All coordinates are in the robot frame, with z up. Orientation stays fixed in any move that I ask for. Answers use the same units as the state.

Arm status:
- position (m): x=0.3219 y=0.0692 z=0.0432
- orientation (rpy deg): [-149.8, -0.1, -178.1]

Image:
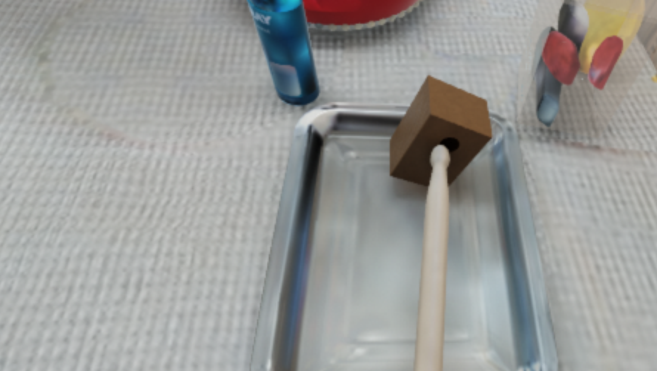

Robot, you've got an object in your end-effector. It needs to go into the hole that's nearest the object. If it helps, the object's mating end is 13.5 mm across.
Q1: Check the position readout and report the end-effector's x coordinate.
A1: 0.3219 m
